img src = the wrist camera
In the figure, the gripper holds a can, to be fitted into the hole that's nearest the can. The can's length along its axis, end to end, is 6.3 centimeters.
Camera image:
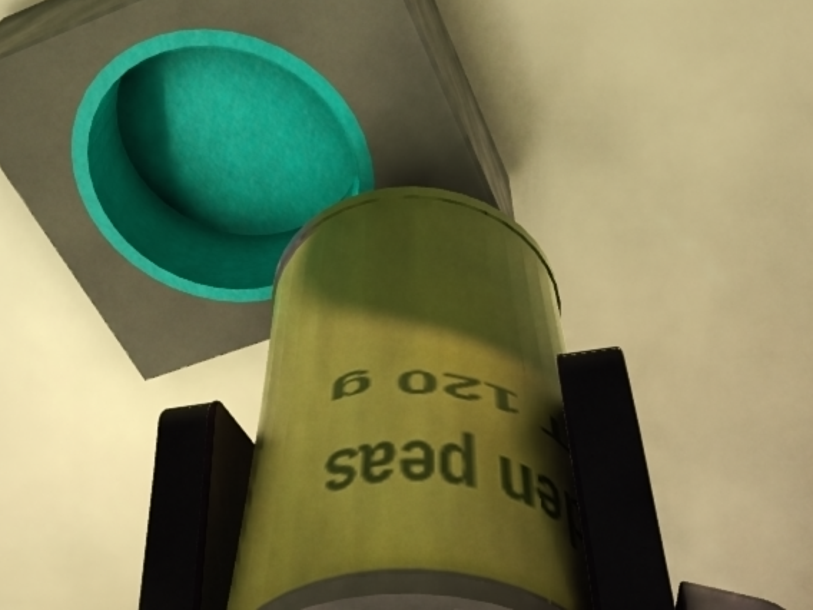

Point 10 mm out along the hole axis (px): (213, 206)
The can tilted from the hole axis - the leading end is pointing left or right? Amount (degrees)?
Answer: 1 degree left
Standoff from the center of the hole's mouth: 20.0 mm
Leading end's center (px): (415, 307)
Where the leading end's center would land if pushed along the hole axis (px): (417, 236)
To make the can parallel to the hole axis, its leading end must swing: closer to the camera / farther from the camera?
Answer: Farther
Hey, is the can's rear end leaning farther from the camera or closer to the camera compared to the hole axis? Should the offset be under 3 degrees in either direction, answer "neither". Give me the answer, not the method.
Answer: Farther
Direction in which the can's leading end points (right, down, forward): [0.02, -0.57, 0.82]
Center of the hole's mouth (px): (224, 175)
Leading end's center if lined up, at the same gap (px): (200, 241)
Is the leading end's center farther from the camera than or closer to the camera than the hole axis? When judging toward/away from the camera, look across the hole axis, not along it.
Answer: Farther
